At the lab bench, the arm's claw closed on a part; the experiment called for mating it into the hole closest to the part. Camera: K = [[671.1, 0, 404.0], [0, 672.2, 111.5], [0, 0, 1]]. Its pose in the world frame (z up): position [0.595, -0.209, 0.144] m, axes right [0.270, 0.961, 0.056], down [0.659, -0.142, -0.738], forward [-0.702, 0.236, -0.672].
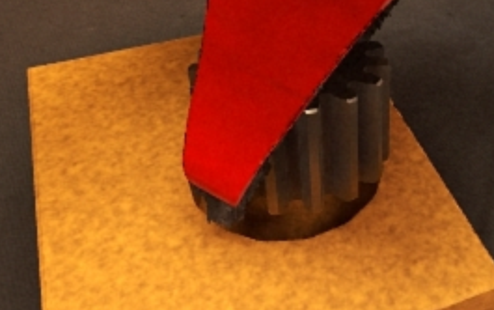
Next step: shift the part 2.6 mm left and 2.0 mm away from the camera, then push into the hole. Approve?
No. Swing the part's top 10 degrees toward the camera, pivoting on its leading end. Then make that move, and push it straight in.
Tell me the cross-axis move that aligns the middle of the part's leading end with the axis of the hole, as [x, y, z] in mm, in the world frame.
[-2.2, -2.4, 0.0]
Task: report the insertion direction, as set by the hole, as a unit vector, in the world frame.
[0.00, 0.00, -1.00]
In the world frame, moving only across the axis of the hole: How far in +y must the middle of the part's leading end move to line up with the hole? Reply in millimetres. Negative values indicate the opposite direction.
-2.4
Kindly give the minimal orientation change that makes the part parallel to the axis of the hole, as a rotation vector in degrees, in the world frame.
[1, 10, 0]
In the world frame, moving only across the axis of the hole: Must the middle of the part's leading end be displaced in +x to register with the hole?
no
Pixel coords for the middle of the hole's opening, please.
[287, 163]
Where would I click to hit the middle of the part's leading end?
[297, 155]
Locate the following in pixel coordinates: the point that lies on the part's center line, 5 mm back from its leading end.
[296, 138]
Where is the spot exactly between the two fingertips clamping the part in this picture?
[279, 134]
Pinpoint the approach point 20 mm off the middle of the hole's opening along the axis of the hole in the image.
[281, 100]
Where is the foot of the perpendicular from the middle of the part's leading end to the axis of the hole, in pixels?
[286, 150]
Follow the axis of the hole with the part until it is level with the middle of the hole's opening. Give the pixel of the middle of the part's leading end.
[298, 168]
